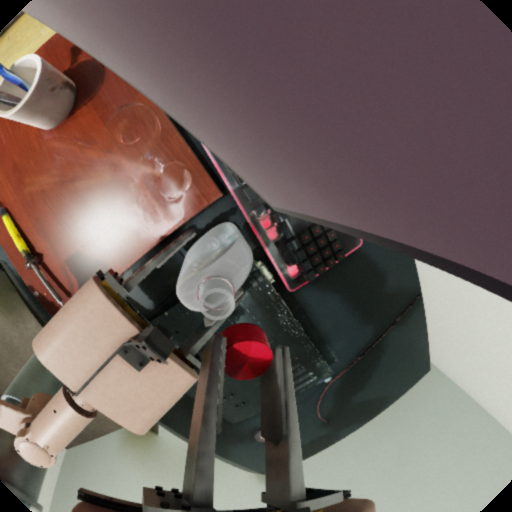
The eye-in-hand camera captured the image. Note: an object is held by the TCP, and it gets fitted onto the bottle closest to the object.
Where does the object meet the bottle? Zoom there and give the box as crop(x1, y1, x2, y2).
crop(180, 270, 320, 410)
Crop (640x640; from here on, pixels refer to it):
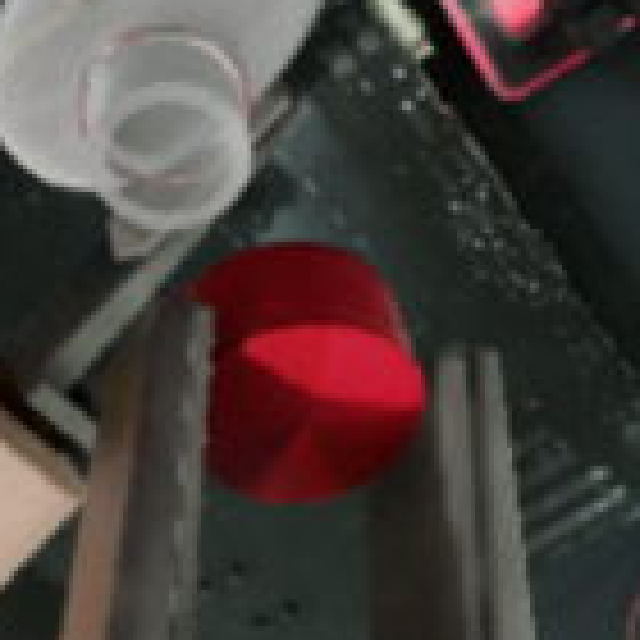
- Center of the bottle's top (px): (169, 158)
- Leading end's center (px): (284, 335)
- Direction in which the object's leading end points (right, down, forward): [-0.20, -0.28, 0.94]
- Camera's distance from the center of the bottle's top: 16.2 cm
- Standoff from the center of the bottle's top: 28.9 mm
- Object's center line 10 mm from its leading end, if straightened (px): (297, 382)
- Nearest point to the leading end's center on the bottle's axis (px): (182, 263)
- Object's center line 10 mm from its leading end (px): (296, 382)
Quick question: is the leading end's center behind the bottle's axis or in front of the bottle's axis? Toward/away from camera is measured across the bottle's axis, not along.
Behind
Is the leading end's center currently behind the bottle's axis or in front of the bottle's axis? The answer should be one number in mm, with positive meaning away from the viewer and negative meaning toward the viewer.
+14.4
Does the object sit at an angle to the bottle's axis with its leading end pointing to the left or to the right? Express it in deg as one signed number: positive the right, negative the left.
+1
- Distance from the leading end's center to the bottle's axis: 18.3 mm
